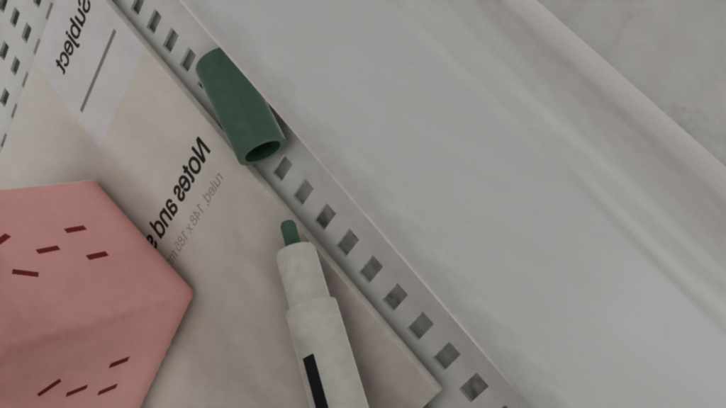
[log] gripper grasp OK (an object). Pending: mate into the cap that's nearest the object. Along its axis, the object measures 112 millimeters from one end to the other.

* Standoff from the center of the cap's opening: 22 mm
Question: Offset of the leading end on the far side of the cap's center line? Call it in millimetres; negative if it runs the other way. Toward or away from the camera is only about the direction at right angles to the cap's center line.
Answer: -6
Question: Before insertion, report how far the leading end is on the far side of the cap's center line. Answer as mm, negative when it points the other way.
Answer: -6
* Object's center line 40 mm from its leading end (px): (331, 377)
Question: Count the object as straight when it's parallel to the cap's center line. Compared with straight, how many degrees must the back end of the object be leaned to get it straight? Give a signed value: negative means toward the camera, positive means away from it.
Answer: +11.1°
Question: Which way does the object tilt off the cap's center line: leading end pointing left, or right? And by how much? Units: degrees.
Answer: Right, 9.1 deg
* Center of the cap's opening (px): (262, 151)
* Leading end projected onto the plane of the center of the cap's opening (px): (251, 148)
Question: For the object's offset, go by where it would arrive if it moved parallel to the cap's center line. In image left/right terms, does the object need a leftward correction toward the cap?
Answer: No
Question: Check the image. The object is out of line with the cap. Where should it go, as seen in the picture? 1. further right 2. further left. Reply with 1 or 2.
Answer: 1
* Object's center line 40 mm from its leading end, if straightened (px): (359, 369)
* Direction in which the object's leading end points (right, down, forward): [-0.30, -0.86, 0.42]
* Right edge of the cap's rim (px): (280, 143)
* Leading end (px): (286, 221)
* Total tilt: 14.4 deg
